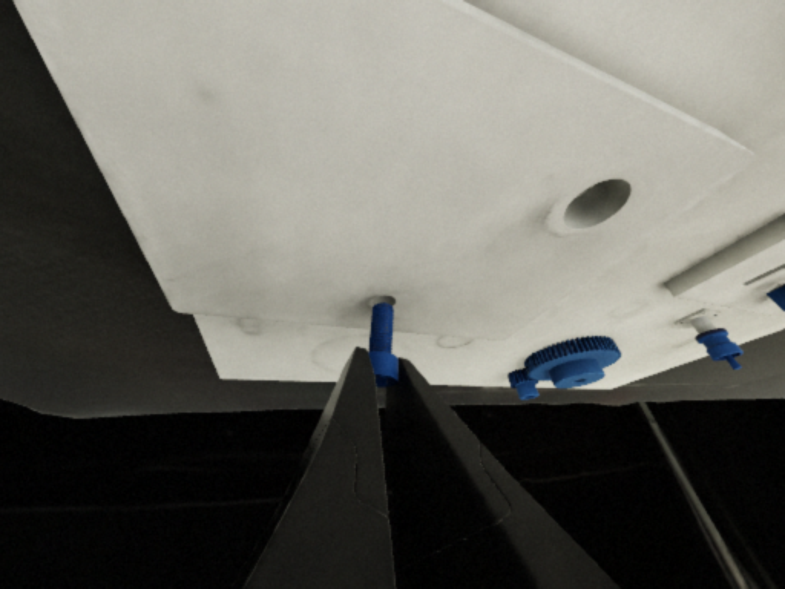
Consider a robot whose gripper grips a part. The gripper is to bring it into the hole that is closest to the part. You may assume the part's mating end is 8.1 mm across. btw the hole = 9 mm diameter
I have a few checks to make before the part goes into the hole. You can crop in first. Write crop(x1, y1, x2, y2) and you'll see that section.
crop(320, 260, 480, 420)
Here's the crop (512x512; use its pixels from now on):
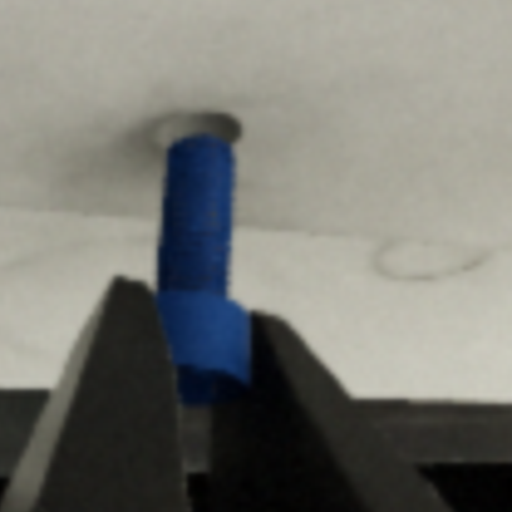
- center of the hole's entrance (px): (205, 133)
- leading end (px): (201, 154)
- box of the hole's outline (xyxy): [169, 112, 241, 153]
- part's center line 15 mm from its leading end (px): (193, 269)
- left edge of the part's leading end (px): (166, 153)
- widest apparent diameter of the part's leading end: 69 px
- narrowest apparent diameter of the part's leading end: 37 px
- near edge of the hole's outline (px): (204, 112)
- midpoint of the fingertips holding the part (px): (194, 316)
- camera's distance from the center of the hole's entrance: 11.1 cm
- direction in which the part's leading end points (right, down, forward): [0.04, -0.81, 0.59]
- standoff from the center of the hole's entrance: 4 mm
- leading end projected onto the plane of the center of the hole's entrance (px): (199, 125)
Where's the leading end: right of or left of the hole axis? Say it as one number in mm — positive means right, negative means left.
-1
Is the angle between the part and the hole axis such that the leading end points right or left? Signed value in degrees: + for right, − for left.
7
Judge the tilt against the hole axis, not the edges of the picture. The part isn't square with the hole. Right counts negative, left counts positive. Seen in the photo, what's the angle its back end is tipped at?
7°
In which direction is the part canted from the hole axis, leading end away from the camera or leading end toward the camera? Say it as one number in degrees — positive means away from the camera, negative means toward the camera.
1
